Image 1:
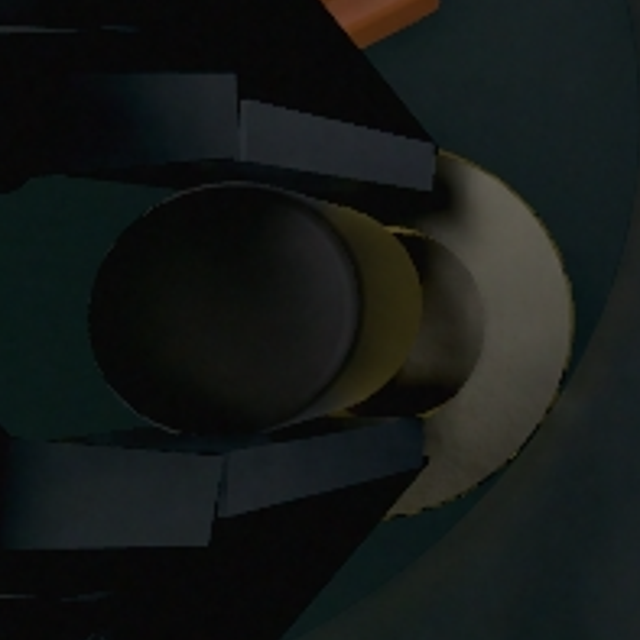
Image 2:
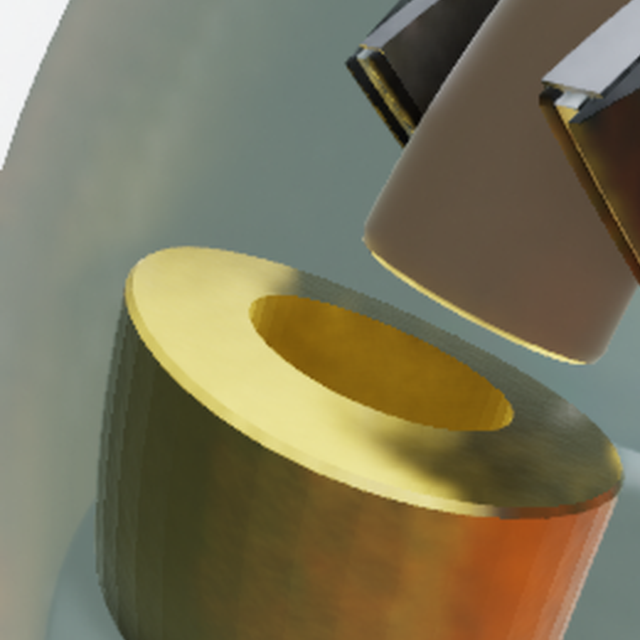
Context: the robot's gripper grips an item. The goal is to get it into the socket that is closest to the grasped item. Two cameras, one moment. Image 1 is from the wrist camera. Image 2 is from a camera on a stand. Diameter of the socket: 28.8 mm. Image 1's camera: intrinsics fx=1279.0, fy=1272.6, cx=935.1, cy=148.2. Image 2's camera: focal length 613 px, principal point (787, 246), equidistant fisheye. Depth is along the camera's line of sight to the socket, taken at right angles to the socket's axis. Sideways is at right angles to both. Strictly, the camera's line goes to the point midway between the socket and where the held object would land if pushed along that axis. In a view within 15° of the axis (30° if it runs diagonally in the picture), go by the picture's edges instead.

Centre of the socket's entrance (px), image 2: (382, 358)
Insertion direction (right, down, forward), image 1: [-0.28, 0.11, 0.95]
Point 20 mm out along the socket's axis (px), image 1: (354, 331)
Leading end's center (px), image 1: (313, 308)
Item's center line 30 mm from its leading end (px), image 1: (236, 309)
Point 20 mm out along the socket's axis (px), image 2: (458, 169)
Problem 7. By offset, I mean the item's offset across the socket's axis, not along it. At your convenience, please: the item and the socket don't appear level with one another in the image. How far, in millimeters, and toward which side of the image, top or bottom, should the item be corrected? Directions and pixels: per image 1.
Toward the bottom, 2.8 mm
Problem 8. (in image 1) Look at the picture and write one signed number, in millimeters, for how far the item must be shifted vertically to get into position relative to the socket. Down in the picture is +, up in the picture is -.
+2.8 mm
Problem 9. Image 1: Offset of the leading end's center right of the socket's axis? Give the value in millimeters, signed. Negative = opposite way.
-6.9
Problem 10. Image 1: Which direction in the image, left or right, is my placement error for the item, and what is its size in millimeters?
Left, 6.9 mm
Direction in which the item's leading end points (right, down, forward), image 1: [-0.19, 0.12, 0.97]
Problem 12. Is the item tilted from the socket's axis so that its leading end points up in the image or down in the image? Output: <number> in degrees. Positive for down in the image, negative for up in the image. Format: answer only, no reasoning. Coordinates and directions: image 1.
0
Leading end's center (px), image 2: (475, 307)
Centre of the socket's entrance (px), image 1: (377, 328)
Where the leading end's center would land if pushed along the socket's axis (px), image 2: (448, 380)
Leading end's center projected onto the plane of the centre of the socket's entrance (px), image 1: (324, 308)
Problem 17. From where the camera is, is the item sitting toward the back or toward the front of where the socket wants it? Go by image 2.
back
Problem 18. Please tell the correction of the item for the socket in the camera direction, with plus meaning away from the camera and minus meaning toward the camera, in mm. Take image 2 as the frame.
-2.0 mm
